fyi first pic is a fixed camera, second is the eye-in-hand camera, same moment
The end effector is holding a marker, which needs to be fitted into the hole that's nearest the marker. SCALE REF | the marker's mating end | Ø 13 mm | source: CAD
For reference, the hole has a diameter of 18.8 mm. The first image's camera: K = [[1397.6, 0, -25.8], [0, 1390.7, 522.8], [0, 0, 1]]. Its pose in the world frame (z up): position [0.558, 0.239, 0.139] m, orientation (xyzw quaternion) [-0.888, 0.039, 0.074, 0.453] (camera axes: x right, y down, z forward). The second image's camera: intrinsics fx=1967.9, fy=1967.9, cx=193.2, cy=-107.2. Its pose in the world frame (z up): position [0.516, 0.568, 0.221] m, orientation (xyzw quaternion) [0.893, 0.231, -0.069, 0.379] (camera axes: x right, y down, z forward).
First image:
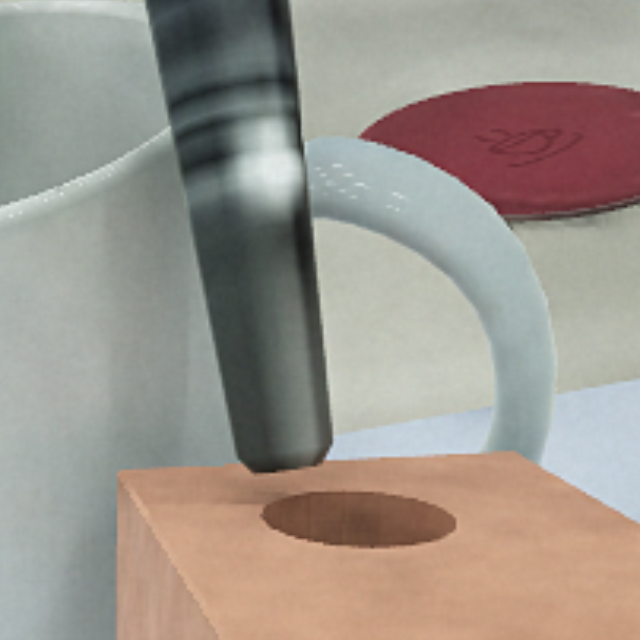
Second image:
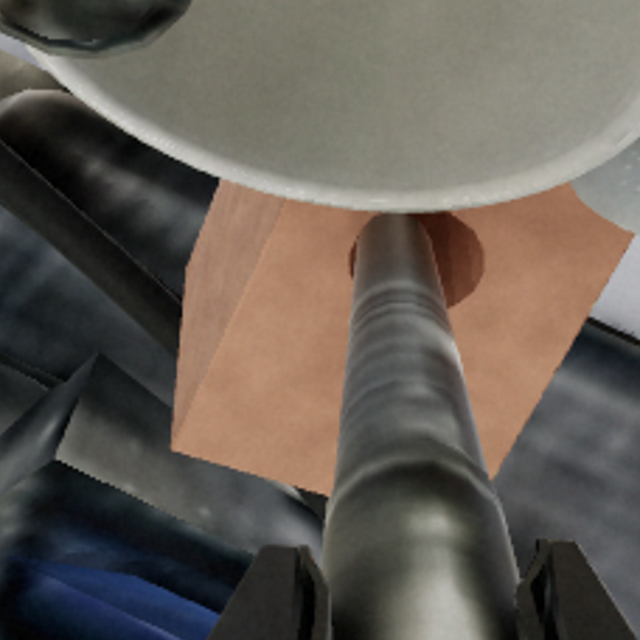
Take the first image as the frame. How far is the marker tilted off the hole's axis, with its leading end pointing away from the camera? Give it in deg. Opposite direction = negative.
-13
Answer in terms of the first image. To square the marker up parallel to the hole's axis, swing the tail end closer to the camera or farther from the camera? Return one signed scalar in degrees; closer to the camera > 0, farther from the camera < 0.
13
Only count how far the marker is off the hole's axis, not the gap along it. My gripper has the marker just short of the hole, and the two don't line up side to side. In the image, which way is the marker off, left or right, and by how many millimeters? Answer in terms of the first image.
Left, 7.1 mm
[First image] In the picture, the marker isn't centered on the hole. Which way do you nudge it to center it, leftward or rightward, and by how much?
Rightward, 7.1 mm
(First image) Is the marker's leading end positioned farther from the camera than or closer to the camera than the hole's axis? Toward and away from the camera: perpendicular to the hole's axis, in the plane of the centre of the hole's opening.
farther
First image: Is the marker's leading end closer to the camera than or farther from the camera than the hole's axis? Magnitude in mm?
3.2 mm farther
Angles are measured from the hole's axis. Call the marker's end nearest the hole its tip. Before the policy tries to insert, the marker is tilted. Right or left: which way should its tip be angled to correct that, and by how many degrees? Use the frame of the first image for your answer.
Left, 11 degrees
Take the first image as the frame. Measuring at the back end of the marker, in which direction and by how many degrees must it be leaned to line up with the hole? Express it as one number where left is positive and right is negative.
-11°
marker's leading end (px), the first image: (287, 469)
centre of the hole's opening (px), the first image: (357, 517)
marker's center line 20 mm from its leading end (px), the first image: (258, 276)
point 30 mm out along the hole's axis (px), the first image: (374, 214)
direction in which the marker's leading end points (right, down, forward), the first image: [0.16, 0.99, 0.05]
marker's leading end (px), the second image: (393, 240)
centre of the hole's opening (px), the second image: (416, 262)
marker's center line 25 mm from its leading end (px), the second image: (398, 317)
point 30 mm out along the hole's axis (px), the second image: (427, 415)
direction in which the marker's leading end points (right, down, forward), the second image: [0.07, -0.21, 0.97]
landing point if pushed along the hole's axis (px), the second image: (392, 222)
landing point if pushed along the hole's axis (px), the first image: (286, 505)
